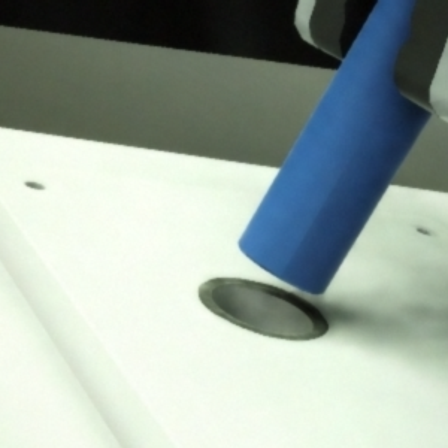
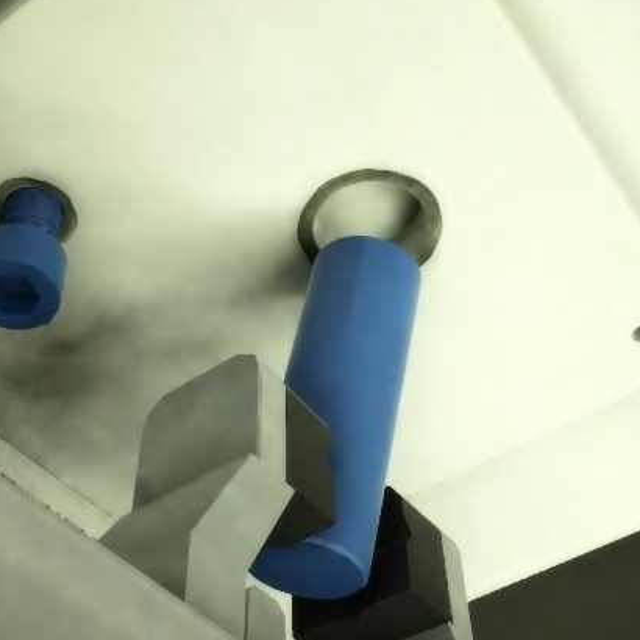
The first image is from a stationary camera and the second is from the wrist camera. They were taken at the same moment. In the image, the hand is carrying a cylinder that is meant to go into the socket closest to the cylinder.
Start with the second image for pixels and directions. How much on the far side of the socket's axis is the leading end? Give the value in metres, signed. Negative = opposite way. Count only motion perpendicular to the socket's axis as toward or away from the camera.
0.0034
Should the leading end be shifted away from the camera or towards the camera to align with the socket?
Towards
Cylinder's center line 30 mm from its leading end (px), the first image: (376, 104)
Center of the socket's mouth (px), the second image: (370, 229)
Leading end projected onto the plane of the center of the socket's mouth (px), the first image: (269, 301)
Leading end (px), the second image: (368, 271)
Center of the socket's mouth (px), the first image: (263, 307)
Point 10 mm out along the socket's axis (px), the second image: (374, 271)
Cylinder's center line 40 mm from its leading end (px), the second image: (318, 506)
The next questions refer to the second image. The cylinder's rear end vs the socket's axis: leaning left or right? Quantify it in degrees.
Left, 13°
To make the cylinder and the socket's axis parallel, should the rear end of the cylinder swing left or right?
Right
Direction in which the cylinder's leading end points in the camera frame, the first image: [-0.50, 0.84, 0.20]
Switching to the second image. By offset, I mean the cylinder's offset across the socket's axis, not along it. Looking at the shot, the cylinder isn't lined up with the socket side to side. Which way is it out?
Left
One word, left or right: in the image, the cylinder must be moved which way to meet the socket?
right
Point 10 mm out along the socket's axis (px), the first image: (281, 250)
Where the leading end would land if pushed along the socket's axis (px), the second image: (365, 247)
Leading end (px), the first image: (279, 269)
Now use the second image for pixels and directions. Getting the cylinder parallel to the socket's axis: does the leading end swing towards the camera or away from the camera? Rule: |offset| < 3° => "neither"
Away
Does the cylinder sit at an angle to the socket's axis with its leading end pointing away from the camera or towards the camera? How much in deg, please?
Towards, 8°
